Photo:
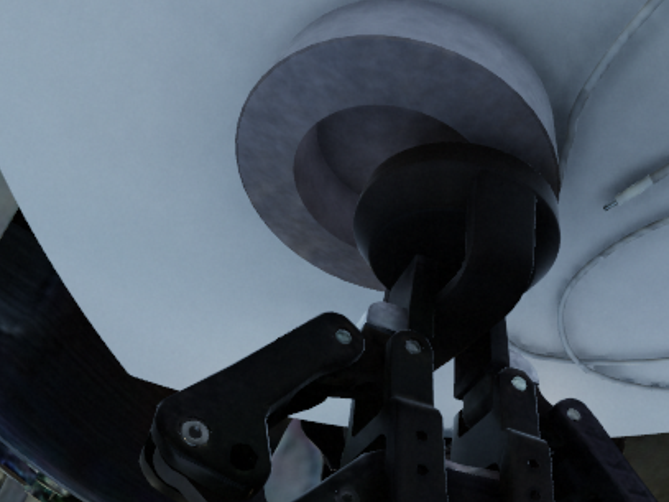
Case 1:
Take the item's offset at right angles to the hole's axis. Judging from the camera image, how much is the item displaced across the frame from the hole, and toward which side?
27.9 mm toward the right
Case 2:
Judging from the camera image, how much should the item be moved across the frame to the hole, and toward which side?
27.9 mm toward the left
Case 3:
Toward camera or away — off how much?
5.5 mm away from the camera.
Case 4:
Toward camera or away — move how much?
5.5 mm toward the camera.
